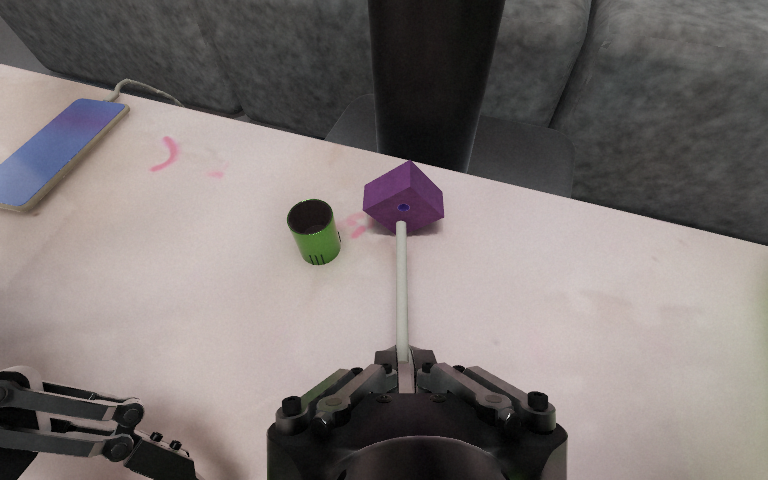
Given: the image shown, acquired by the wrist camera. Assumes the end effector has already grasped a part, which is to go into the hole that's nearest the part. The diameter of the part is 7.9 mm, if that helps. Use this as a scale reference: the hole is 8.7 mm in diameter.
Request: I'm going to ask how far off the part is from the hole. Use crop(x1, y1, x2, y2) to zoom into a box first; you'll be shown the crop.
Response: crop(330, 160, 430, 260)
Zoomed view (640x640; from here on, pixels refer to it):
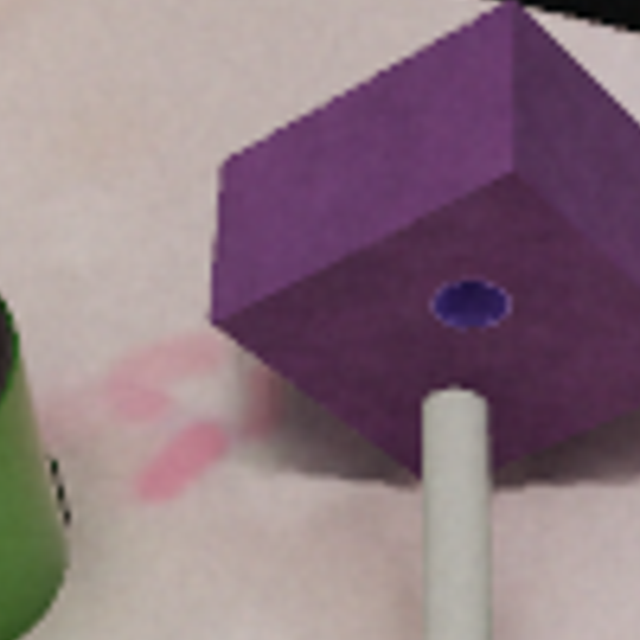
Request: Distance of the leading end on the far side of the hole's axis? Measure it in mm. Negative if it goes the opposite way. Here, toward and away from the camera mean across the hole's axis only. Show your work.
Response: Leading end at (455, 405), hole at (471, 304)
Gap along the axis ≈ 12.9 mm
Pushed straight in, it lands at (455, 321)
Its miss has a component of 16.5 px away from the camera
Scale that way ≈ 5.14 px/mm
Offset = 16.5 / 5.14 = 3.2 mm
So: 3.2
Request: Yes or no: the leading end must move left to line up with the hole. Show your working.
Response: Leading end at (455, 405), hole at (471, 304)
Gap along the axis ≈ 12.9 mm
Pushed straight in, it lands at (455, 321)
Its miss has a component of 15.1 px left
Scale that way ≈ 8.17 px/mm
Offset = 15.1 / 8.17 = 1.8 mm
So: No
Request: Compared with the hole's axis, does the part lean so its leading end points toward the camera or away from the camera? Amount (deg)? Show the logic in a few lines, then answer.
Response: Leading end at (455, 405)
30 mm back along its center line: (457, 623)
If it were straight, that would be at (453, 619)
The difference has a component of 3.1 px away from the camera
At about 4.59 px/mm, that's 3.1 / 4.59 = 0.7 mm
Its rear end leans asin(0.7 / 30) = 1° that way, so its leading end points toward the camera
So: 1 degree toward
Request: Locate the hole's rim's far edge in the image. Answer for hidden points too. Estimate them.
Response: (470, 327)
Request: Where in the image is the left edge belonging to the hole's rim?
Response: (434, 304)
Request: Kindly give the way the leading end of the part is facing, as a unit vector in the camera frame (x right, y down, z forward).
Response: [0.02, -0.84, 0.54]
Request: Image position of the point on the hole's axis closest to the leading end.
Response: (470, 389)
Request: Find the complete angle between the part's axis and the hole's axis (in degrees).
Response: 2
